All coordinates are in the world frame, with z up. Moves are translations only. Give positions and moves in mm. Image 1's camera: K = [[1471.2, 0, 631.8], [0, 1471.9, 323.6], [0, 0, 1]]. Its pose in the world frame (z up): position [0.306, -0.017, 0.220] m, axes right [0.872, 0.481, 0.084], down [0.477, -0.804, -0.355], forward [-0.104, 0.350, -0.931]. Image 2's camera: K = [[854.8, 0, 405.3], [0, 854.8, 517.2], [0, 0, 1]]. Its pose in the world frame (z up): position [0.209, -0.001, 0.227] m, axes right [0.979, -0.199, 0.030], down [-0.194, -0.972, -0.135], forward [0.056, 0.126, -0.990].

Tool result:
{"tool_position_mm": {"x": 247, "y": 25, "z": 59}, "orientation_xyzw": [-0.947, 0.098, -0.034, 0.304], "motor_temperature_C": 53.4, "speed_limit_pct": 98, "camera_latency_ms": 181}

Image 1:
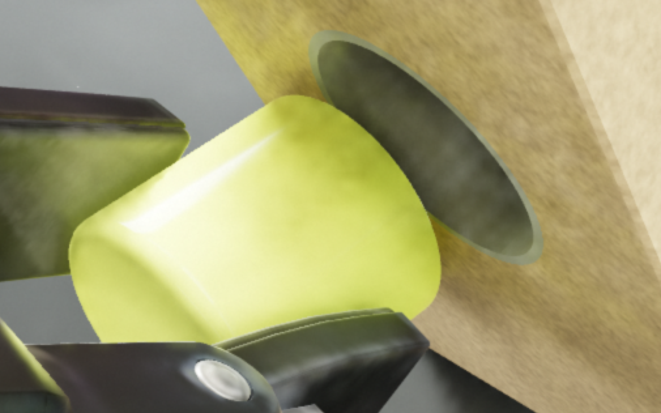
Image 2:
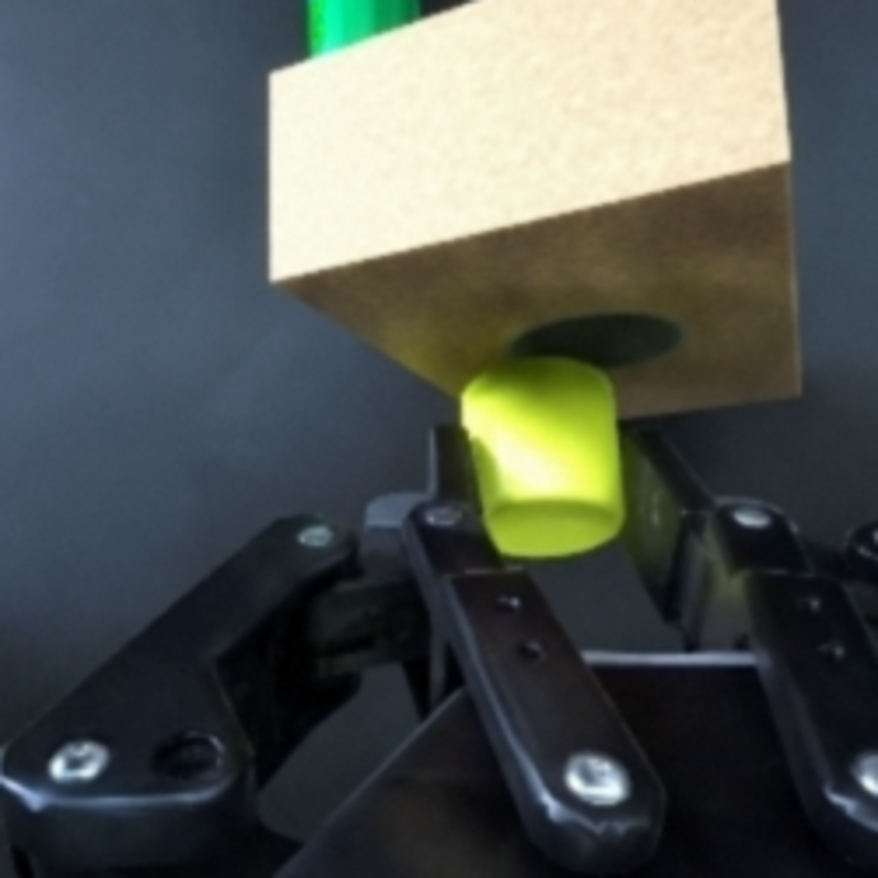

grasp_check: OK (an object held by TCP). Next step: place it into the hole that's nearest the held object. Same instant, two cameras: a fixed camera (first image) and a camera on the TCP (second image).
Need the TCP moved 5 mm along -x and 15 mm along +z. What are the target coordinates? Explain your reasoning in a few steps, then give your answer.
Now at {"x": 247, "y": 25, "z": 59}
Move by {"x": -5, "y": 0, "z": 15}
x: 247 - 5 = 242
y: 25 + 0 = 25
z: 59 + 15 = 74
=> {"x": 242, "y": 25, "z": 74}
